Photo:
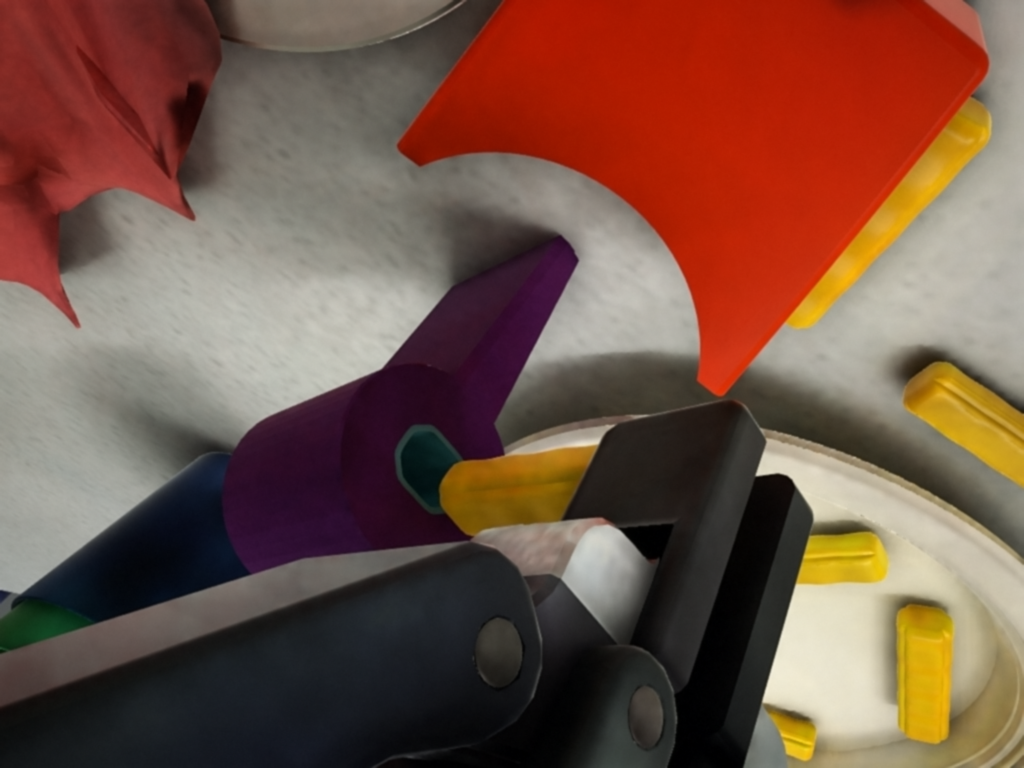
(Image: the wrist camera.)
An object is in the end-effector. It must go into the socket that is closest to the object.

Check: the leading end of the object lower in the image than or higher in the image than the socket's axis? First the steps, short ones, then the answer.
Leading end at [461, 499], socket at [431, 469]
Gap along the axis ≈ 5.9 mm
Pushed straight in, it lands at [438, 504]
Its miss has a component of 36.3 px down in the image
Scale that way ≈ 5.71 px/mm
Offset = 36.3 / 5.71 = 6.4 mm
=> lower
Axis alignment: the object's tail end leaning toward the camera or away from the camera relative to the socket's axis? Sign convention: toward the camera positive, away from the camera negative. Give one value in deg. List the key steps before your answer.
If it were straight, the object would be seen about 44° from end-on
It's seen about 41° from end-on
Its tail end leans 44 - 41 = 3° toward the camera, so its leading end points away from the camera
=> 3
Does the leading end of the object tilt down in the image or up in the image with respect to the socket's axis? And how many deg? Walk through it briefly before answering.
Leading end at [461, 499]
20 mm back along its center line: [545, 491]
If it were straight, that would be at [547, 479]
The difference has a component of 11.0 px down in the image
At about 6.48 px/mm, that's 11.0 / 6.48 = 1.7 mm
Its tail end leans asin(1.7 / 20) = 5° that way, so its leading end points up in the image
=> up, 5 degrees
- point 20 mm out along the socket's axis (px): [512, 446]
